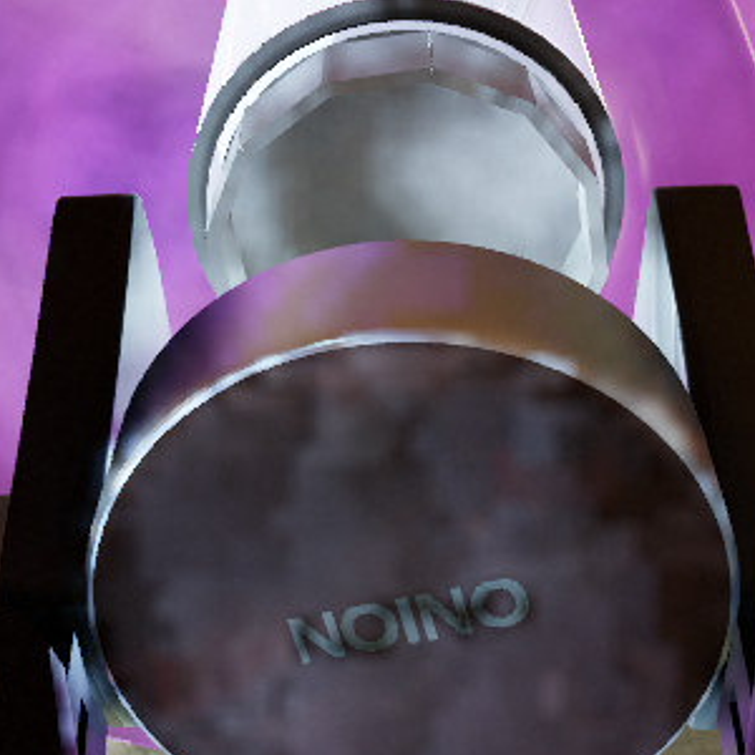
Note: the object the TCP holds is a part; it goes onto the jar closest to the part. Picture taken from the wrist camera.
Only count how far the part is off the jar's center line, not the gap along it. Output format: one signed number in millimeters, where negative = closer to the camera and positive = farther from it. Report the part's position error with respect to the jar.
0.8

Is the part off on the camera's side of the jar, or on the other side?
the other side

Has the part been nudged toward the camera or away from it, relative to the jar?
Away from it
